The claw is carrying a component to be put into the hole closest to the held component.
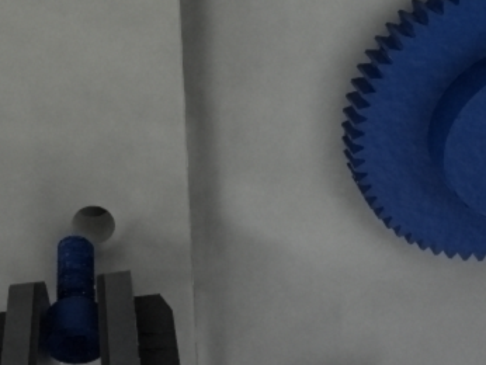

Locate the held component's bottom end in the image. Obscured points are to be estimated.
[75, 247]
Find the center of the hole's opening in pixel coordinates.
[93, 225]
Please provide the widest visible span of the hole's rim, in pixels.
43
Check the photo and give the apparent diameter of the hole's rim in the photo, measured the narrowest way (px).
38
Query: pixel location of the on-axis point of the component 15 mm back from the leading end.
[75, 301]
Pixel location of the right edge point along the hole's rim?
[114, 225]
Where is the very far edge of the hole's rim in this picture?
[92, 244]
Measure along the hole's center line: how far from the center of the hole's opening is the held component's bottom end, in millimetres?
2.3 mm
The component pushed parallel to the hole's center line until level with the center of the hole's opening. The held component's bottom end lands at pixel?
[75, 242]
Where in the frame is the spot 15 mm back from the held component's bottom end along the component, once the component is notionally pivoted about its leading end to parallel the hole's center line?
[74, 283]
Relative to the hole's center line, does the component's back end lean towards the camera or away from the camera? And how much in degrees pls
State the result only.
18.2 degrees away
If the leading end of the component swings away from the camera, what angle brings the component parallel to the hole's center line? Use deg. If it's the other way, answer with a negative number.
18.2
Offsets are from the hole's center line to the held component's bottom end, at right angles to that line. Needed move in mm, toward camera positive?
3.9 mm
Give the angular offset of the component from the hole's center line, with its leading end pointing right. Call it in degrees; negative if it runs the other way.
-0.7
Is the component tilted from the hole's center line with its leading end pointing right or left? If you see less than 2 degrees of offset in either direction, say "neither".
neither
